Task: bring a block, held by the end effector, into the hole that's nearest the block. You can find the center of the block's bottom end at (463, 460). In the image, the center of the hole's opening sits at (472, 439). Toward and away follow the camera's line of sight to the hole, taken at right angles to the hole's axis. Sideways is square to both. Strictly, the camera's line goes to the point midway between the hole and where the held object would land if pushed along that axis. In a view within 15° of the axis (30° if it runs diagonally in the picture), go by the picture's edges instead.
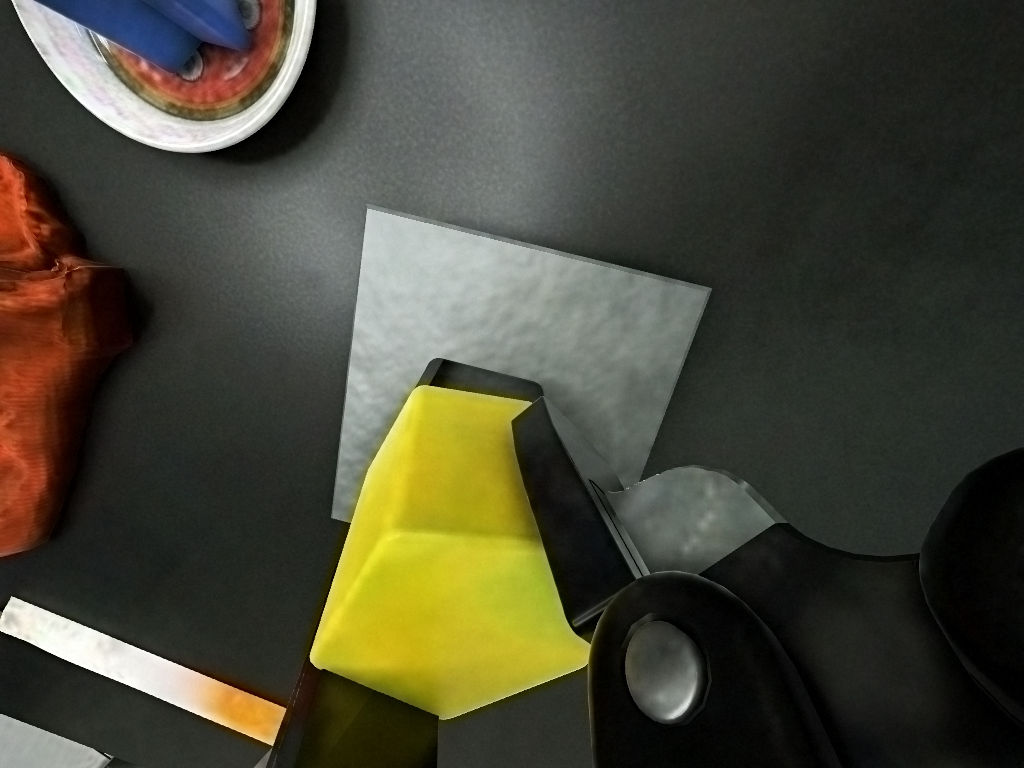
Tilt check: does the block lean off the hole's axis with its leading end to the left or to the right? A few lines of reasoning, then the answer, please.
Leading end at (463, 460)
30 mm back along its center line: (467, 575)
If it were straight, that would be at (422, 552)
The difference has a component of 51.0 px to the right
At about 6.42 px/mm, that's 51.0 / 6.42 = 7.9 mm
Its tail end leans asin(7.9 / 30) = 15° that way, so its leading end points to the left
Final answer: Left
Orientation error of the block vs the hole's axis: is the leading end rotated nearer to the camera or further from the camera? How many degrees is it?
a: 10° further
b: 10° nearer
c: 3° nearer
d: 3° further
c
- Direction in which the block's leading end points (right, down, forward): [-0.13, -0.43, 0.89]
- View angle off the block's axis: 36°
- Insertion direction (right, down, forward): [0.09, -0.28, 0.96]
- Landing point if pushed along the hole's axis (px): (473, 438)
